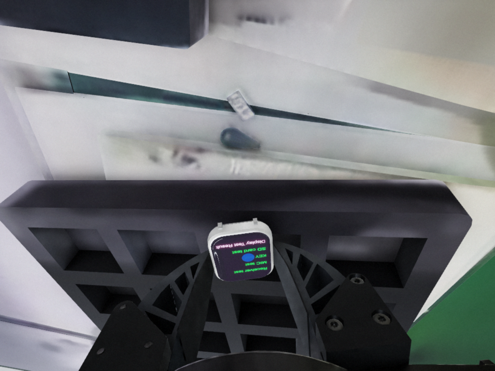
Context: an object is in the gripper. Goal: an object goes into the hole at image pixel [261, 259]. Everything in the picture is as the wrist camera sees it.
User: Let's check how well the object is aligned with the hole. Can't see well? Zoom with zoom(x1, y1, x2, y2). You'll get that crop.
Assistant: zoom(100, 90, 380, 370)
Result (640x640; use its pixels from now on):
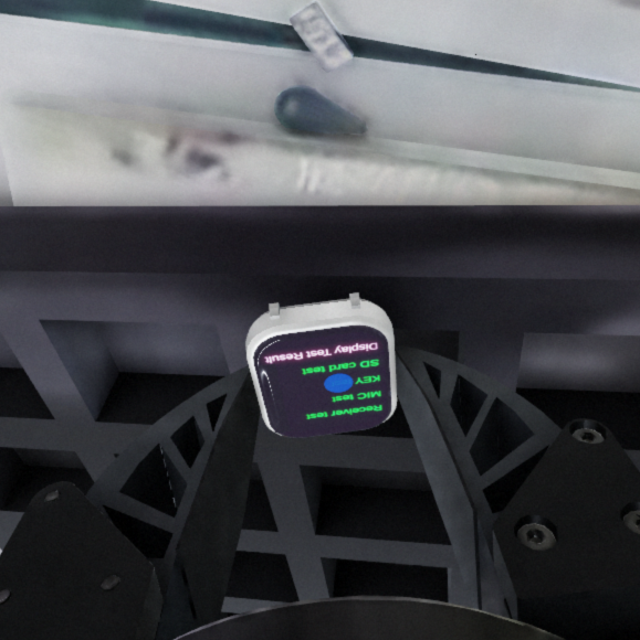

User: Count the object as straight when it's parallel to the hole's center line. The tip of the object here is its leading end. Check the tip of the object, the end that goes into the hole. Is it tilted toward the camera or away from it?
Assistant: Away from it

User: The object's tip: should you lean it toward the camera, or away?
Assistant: toward

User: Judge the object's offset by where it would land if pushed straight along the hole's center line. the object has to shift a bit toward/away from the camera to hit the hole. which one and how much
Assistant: away, 24.4 mm

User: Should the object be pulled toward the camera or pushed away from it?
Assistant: pushed

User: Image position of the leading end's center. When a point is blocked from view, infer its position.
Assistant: x=323, y=352

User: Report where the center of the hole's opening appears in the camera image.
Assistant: x=369, y=386

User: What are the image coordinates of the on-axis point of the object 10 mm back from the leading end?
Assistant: x=325, y=382

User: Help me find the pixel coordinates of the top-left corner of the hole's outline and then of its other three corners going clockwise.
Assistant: x=266, y=325, x=466, y=330, x=460, y=441, x=290, y=432

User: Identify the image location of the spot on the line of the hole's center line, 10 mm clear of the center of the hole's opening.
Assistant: x=366, y=415

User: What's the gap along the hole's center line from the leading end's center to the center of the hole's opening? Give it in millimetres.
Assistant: 9.1 mm

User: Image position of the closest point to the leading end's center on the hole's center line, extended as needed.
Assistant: x=367, y=412

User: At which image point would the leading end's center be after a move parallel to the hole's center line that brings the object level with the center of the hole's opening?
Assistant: x=327, y=327

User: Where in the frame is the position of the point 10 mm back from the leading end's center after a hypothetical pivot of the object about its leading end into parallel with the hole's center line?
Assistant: x=317, y=383
